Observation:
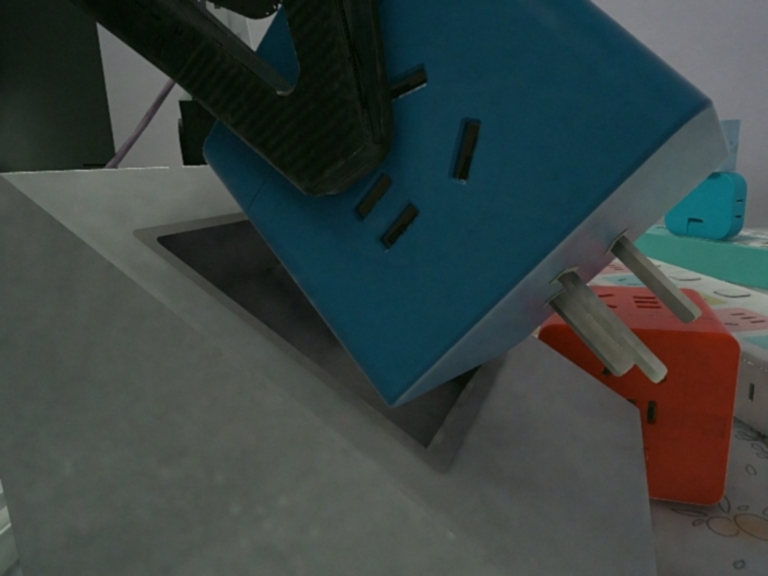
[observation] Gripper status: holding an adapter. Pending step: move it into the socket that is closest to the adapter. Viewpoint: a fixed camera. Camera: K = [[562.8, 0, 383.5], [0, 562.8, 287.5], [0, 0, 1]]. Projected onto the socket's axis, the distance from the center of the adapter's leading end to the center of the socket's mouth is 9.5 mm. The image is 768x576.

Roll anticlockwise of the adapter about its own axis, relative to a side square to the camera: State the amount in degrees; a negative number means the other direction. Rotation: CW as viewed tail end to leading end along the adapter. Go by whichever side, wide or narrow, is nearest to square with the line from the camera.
-23.0
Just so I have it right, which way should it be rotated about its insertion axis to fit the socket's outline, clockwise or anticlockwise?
Anticlockwise
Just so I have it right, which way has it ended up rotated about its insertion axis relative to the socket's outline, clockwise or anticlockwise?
Clockwise
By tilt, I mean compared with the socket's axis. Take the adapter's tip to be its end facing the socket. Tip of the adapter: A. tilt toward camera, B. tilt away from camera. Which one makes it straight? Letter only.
A
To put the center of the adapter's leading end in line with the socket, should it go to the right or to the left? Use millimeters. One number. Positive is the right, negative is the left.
+0.5
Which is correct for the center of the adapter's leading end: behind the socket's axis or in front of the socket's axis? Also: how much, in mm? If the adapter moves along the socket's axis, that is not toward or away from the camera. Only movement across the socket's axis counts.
in front, 3.6 mm
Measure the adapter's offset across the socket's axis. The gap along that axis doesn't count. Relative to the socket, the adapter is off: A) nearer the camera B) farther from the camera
A
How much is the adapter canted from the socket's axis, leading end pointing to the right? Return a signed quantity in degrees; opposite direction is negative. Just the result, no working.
-8.9
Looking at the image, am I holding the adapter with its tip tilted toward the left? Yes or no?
Yes
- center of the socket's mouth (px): [359, 296]
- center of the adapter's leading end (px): [374, 265]
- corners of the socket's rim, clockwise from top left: [151, 237], [317, 206], [502, 336], [433, 454]
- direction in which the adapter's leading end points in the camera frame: [-0.59, 0.67, 0.46]
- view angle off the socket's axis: 65.4 degrees
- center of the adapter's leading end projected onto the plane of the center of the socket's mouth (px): [354, 300]
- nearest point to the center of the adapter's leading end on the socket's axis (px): [379, 261]
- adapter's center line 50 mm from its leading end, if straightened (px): [507, 38]
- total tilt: 10.5 degrees
